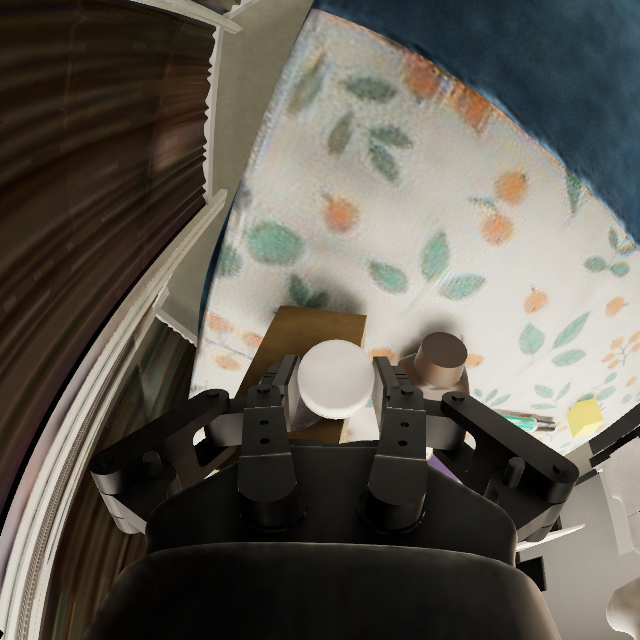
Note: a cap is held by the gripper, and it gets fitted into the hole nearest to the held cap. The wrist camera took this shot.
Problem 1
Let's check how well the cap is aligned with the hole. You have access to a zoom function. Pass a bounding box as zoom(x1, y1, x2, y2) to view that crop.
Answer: zoom(180, 230, 470, 520)
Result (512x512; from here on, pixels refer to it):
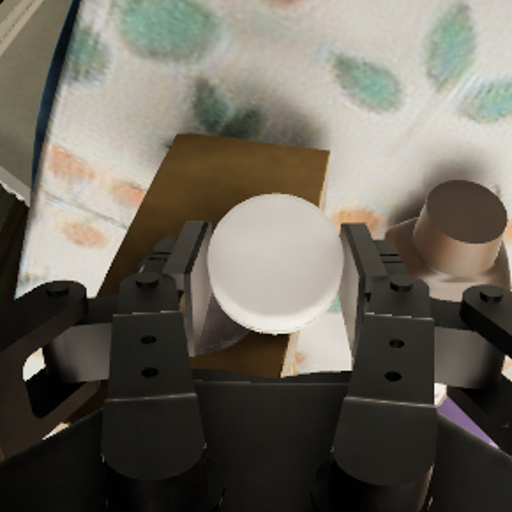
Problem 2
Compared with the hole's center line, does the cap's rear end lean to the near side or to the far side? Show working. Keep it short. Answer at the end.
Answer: If it were straight, the cap would be seen about 36° from end-on
It's seen about 16° from end-on
Its rear end leans 36 - 16 = 20° to the near side, so its leading end points to the far side
Final answer: Near side
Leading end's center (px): (275, 269)
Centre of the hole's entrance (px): (195, 291)
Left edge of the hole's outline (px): (130, 297)
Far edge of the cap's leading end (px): (266, 209)
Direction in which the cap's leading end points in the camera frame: [0.05, 0.45, 0.89]
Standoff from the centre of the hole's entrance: 9.4 mm
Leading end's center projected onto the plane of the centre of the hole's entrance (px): (275, 288)
